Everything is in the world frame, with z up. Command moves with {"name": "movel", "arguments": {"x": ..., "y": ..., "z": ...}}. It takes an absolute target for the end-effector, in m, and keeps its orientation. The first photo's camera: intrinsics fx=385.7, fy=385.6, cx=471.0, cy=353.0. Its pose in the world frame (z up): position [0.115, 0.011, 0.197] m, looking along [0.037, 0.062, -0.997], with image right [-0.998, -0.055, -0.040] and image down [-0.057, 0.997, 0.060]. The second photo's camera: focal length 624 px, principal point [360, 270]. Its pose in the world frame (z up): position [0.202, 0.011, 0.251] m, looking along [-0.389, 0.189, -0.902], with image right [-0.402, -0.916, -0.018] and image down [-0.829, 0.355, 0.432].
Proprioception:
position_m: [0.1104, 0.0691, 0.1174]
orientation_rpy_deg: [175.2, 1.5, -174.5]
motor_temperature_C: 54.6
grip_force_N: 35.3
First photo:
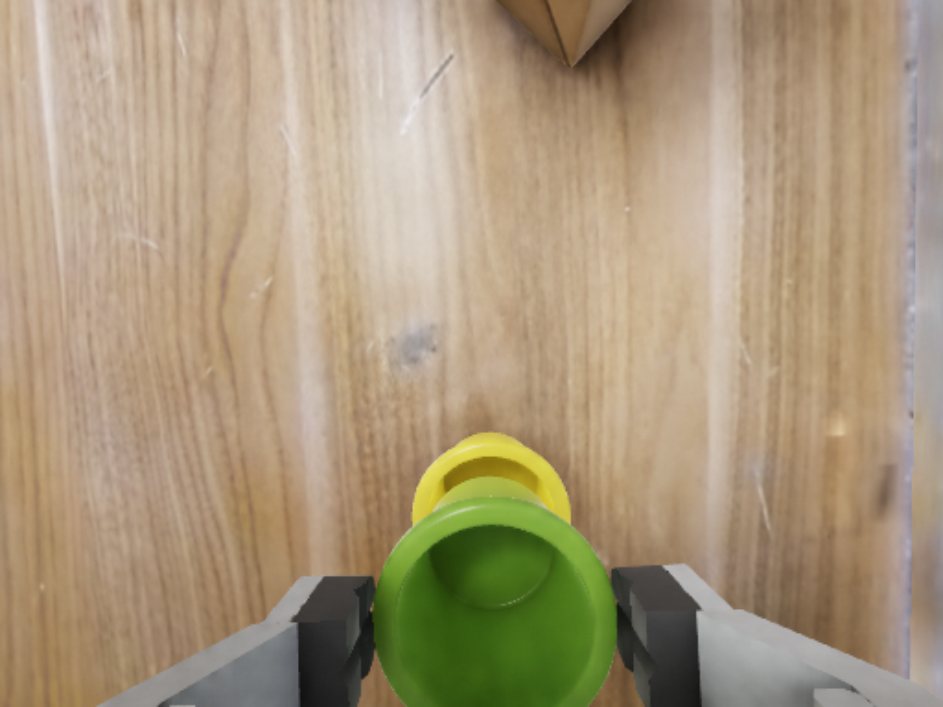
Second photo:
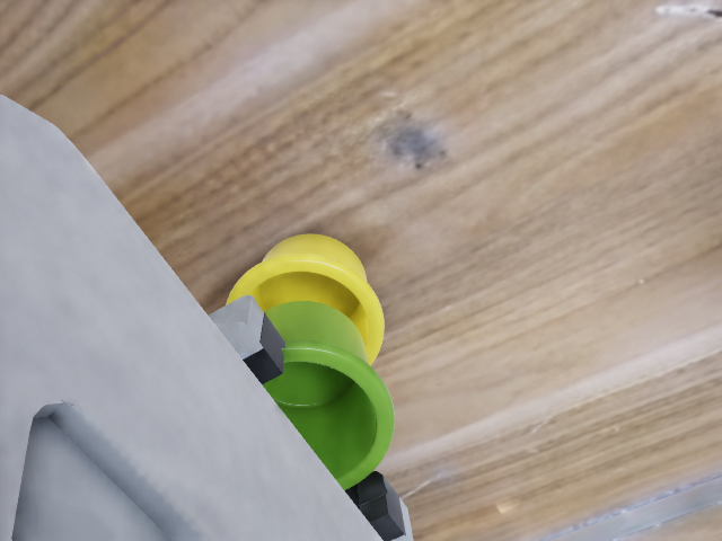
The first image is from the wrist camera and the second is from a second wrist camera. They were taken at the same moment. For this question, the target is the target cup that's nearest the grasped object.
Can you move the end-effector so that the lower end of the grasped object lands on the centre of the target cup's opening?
{"name": "movel", "arguments": {"x": 0.1100, "y": 0.0712, "z": 0.1004}}
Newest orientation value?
[175.2, 1.5, -174.5]
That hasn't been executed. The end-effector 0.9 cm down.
{"name": "movel", "arguments": {"x": 0.1104, "y": 0.0691, "z": 0.1084}}
